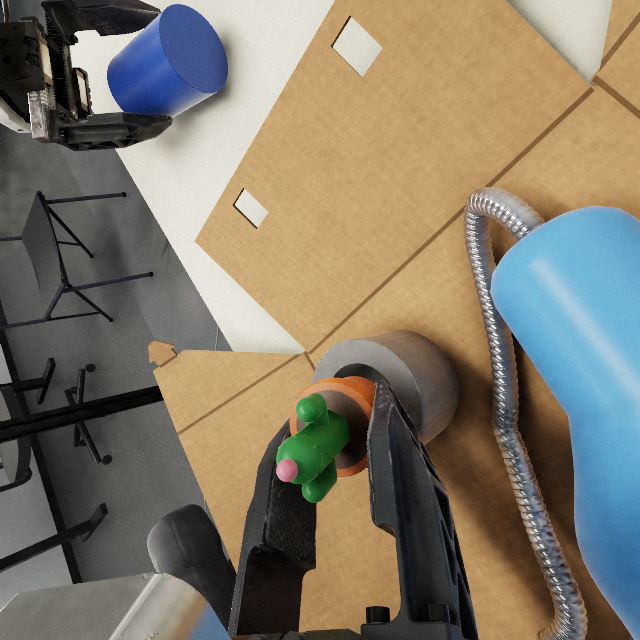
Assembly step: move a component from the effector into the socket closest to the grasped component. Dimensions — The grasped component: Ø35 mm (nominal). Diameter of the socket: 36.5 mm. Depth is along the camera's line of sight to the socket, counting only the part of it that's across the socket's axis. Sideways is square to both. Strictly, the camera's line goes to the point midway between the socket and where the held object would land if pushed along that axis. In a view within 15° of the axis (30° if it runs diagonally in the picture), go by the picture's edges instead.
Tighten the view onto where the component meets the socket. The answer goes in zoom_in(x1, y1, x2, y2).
zoom_in(170, 310, 450, 590)
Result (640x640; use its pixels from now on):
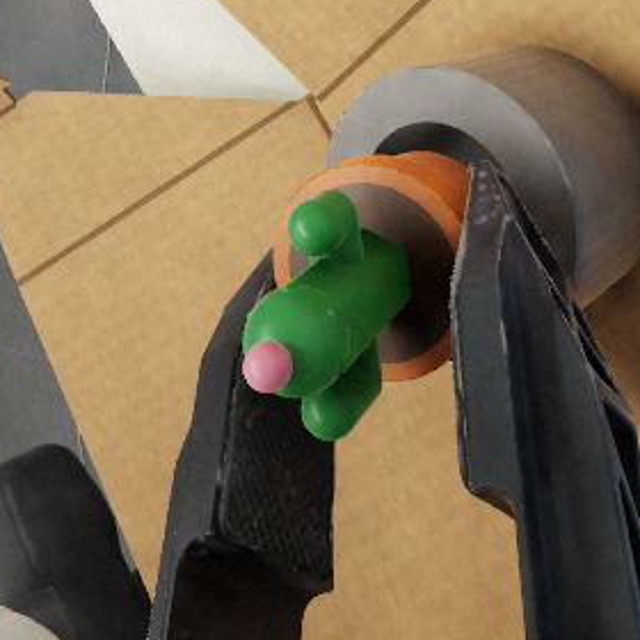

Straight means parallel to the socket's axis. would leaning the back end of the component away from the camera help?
yes

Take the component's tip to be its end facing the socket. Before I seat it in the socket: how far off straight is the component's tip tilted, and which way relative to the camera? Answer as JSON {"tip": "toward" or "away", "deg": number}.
{"tip": "away", "deg": 14}

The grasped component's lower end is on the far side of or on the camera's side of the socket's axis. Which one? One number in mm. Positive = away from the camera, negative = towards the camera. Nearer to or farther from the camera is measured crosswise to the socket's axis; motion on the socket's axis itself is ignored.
-0.5

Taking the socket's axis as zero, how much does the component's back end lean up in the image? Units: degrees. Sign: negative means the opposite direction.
-7

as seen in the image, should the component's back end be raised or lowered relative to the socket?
it should be raised.
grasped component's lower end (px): [427, 222]
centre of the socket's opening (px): [437, 215]
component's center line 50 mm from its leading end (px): [313, 325]
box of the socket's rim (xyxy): [362, 122, 522, 310]
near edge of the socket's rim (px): [510, 181]
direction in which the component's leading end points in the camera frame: [0.40, -0.07, 0.91]
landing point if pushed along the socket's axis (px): [439, 216]
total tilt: 16 degrees
